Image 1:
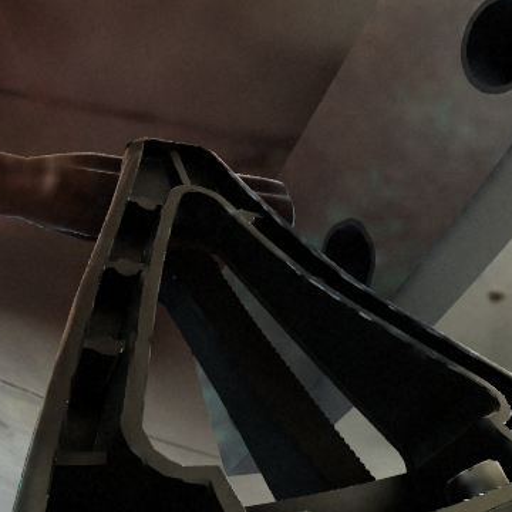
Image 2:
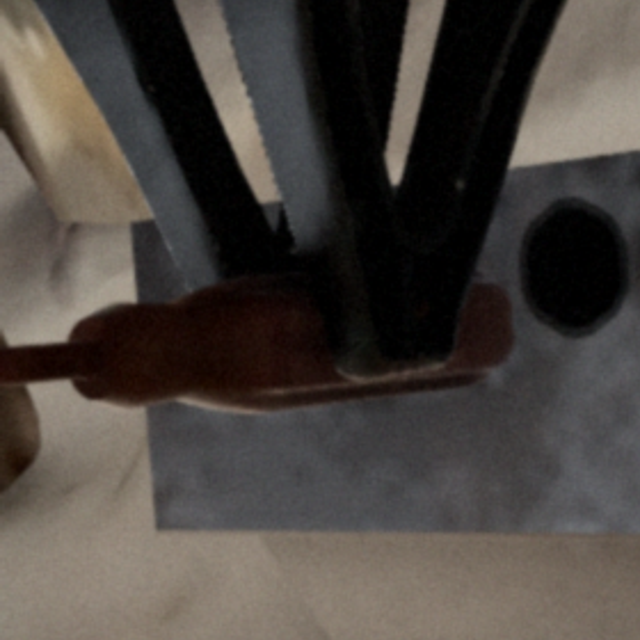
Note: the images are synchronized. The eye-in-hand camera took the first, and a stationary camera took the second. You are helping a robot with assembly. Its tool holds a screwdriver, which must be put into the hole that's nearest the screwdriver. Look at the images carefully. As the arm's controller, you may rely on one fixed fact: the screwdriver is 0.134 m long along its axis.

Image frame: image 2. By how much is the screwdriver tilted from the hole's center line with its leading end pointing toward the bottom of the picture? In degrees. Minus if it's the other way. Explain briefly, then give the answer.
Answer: Leading end at (479, 324)
50 mm back along its center line: (137, 354)
If it were straight, that would be at (130, 355)
The difference has a component of 0.6 px toward the top of the picture
At about 10.66 px/mm, that's 0.6 / 10.66 = 0.1 mm
Its back end leans asin(0.1 / 50) = 0° that way
Final answer: 0

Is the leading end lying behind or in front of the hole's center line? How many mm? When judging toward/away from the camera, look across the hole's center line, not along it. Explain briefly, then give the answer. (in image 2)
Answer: Image 2: leading end at (479, 324), hole at (572, 267)
Image 1: leading end at (281, 220), hole at (345, 263)
Let g be the gap along the axis, d the offset away from image 2's camera, and s the offset downward in image 2
s ≈ 6.1 mm
In image 2 it looks 11.4 mm out along the axis: 0.61 g + 0.79 d - 0.02 s = 11.4
In image 1 it looks 12.1 mm out along the axis: 0.79 g - 0.45 d + 0.42 s = 12.1
Solving: g = 14.2 mm, d = 3.7 mm
Final answer: 3.7 mm behind
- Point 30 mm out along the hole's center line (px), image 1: (201, 251)
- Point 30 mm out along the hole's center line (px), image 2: (406, 275)
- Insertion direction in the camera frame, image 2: [0.53, -0.04, 0.85]
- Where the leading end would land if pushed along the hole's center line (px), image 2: (553, 317)
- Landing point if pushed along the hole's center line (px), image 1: (343, 227)
